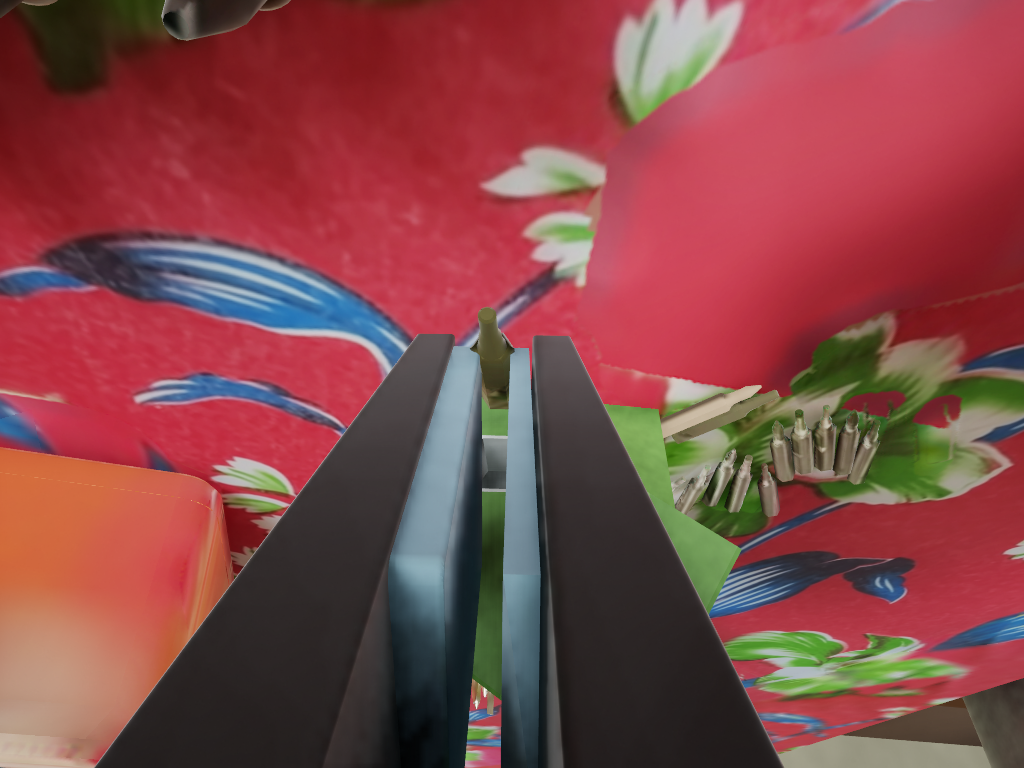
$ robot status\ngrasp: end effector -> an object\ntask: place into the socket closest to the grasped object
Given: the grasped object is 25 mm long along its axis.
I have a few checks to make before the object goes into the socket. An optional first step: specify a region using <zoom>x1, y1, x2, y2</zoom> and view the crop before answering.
<zoom>330, 210, 720, 600</zoom>
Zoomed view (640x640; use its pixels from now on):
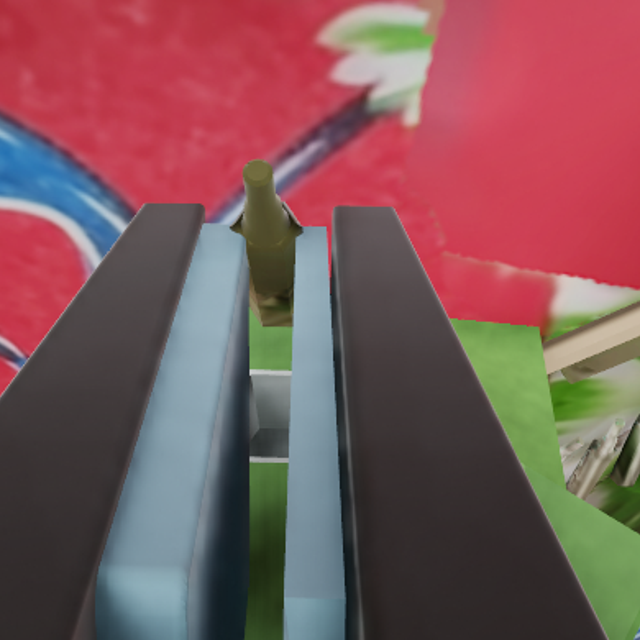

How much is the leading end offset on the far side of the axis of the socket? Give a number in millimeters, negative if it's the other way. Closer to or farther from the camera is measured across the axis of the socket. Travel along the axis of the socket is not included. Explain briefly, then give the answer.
Leading end at (278, 306), socket at (279, 415)
Gap along the axis ≈ 14.9 mm
Pushed straight in, it lands at (284, 377)
Its miss has a component of 37.6 px to the far side
Scale that way ≈ 10.22 px/mm
Offset = 37.6 / 10.22 = 3.7 mm
Final answer: 3.7

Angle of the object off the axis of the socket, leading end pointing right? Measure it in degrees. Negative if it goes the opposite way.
1

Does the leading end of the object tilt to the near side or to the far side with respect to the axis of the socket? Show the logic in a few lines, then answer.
Leading end at (278, 306)
20 mm back along its center line: (262, 205)
If it were straight, that would be at (265, 166)
The difference has a component of 37.0 px to the near side
At about 13.64 px/mm, that's 37.0 / 13.64 = 2.7 mm
Its tail end leans asin(2.7 / 20) = 8° that way, so its leading end points to the far side
Final answer: far side

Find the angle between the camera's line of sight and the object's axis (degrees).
18°

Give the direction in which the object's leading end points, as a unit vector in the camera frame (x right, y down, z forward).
[0.03, 0.33, 0.94]

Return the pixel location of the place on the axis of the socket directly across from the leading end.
(272, 349)
